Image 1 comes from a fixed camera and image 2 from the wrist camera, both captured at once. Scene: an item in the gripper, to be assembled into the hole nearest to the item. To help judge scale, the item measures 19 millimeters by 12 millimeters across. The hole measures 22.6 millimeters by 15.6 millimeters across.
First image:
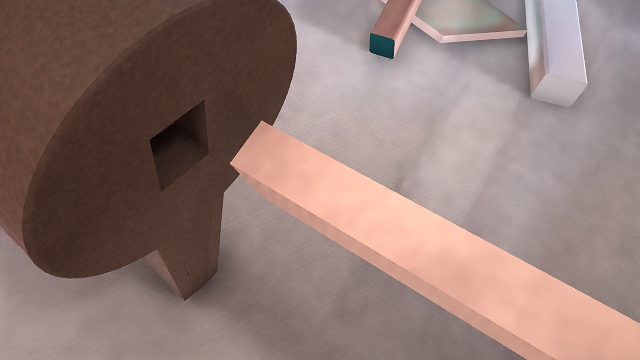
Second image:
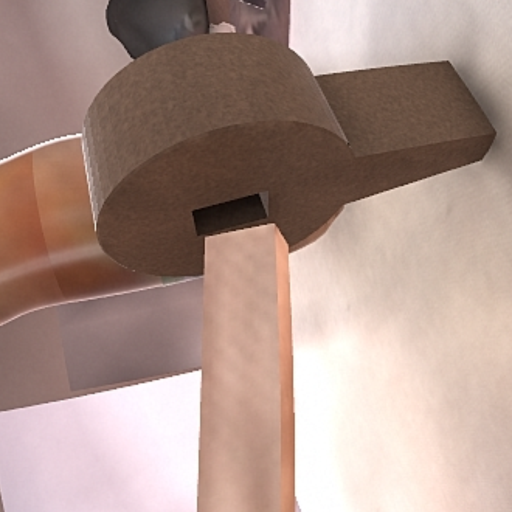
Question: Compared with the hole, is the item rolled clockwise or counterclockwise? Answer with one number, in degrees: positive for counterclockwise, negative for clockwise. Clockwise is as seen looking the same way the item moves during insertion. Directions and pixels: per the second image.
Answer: 19
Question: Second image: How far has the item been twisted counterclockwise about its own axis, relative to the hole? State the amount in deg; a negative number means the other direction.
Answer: 19
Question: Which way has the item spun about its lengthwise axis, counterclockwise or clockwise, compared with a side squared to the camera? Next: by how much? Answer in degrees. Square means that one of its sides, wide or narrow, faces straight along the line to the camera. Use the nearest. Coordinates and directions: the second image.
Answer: Counterclockwise, 20°
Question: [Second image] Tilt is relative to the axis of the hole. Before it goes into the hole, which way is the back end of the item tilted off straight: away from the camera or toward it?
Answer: The back end is tilted 4° toward the camera.
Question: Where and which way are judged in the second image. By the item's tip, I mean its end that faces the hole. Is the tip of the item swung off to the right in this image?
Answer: Yes.
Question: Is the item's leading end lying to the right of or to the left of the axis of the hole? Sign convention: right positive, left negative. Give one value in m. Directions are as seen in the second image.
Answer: 0.002
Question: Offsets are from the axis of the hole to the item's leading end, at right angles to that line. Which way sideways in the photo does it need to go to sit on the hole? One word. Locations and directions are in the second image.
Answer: left
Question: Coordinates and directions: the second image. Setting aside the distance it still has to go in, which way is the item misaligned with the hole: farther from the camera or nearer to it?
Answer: Nearer
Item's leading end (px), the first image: [261, 160]
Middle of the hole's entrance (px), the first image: [181, 147]
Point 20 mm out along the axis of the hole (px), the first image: [243, 201]
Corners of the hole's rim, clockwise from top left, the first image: [149, 140], [204, 99], [208, 153], [161, 192]
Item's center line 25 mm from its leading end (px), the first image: [346, 209]
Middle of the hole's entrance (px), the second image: [231, 214]
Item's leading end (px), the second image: [247, 240]
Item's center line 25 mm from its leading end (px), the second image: [248, 330]
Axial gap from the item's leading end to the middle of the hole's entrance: 0.015 m
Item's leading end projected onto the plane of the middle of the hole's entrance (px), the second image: [231, 194]
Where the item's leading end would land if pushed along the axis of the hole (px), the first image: [216, 122]
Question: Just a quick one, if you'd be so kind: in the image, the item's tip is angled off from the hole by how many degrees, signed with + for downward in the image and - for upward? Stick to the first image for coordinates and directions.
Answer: +8°
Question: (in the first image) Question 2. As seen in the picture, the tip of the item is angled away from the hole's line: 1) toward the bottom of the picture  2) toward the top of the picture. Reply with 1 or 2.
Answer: 1
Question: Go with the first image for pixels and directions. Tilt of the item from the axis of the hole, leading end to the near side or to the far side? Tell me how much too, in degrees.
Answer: Far side, 13°
